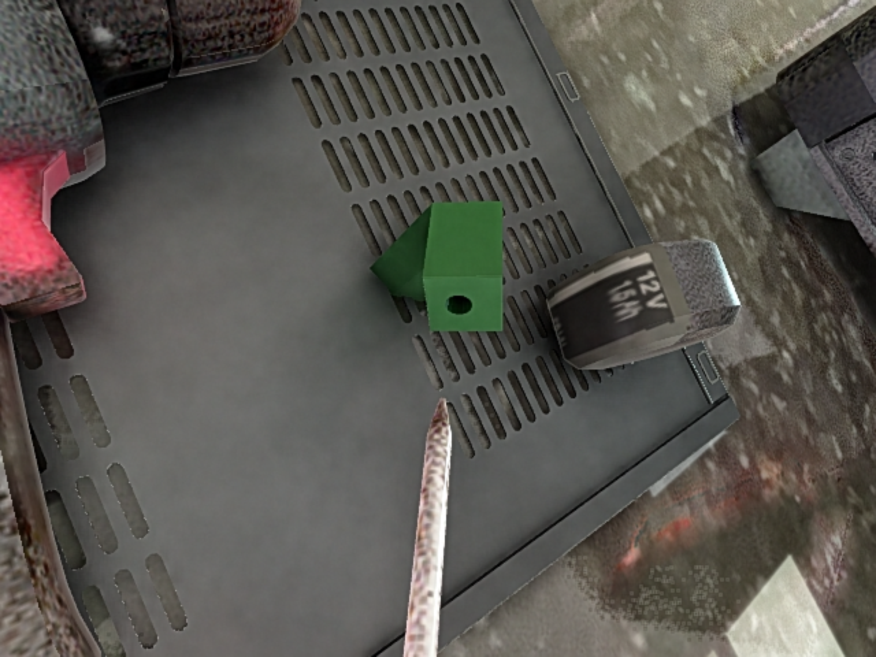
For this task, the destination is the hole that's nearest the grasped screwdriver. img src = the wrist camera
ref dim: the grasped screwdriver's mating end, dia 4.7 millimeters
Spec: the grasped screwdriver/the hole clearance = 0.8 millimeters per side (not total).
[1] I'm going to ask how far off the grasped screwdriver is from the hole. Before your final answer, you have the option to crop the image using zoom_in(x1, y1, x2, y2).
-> zoom_in(290, 250, 630, 590)
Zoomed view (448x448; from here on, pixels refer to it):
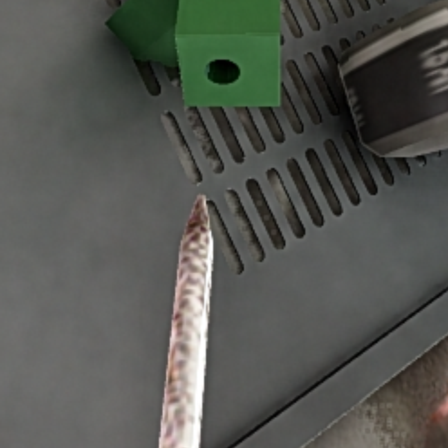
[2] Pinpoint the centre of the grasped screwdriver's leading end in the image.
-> (201, 196)
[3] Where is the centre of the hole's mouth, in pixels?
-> (222, 72)
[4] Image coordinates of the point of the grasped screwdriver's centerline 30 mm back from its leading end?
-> (184, 375)
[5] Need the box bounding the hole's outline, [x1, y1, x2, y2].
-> [204, 59, 240, 84]
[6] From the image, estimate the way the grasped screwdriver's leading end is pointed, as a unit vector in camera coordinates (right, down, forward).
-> [0.08, -0.67, 0.74]
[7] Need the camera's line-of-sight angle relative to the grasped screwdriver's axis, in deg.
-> 49°
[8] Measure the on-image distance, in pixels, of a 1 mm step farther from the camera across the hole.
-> 3.9
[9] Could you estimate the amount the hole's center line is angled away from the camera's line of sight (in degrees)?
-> 46°
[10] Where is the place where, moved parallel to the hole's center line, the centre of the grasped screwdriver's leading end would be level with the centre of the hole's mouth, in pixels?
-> (211, 72)
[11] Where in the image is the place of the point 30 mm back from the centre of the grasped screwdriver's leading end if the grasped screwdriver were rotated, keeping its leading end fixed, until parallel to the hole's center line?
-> (185, 387)
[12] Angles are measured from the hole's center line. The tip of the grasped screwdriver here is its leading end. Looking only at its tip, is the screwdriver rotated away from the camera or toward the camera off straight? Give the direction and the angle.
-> Away from the camera, 7°
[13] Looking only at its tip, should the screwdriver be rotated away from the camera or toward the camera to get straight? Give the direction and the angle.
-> Toward the camera, 7°
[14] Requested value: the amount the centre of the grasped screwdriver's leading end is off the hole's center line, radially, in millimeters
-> 2 mm
